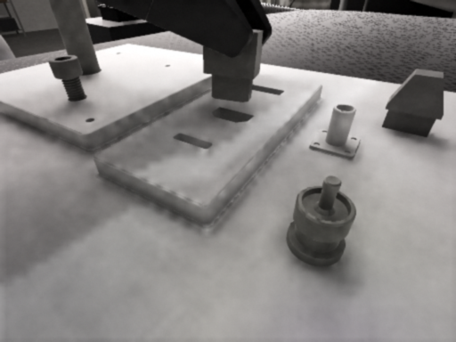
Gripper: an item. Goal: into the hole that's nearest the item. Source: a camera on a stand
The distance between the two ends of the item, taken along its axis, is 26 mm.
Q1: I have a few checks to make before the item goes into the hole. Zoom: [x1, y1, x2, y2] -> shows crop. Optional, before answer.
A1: [170, 30, 270, 130]
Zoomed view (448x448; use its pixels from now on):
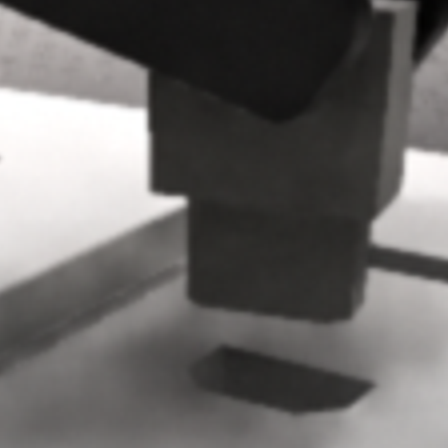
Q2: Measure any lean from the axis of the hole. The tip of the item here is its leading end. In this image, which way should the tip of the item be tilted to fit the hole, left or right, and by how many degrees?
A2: Right, 3 degrees
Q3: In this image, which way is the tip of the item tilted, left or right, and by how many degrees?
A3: Left, 3 degrees
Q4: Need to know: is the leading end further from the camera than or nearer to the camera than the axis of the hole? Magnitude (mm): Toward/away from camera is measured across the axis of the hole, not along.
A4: 0.4 mm further
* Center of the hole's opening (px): (272, 380)
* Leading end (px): (272, 302)
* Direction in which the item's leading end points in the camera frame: [-0.04, 0.84, 0.55]
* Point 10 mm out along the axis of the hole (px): (272, 283)
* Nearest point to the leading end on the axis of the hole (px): (272, 304)
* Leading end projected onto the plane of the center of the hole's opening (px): (272, 378)
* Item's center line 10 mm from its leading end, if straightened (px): (272, 197)
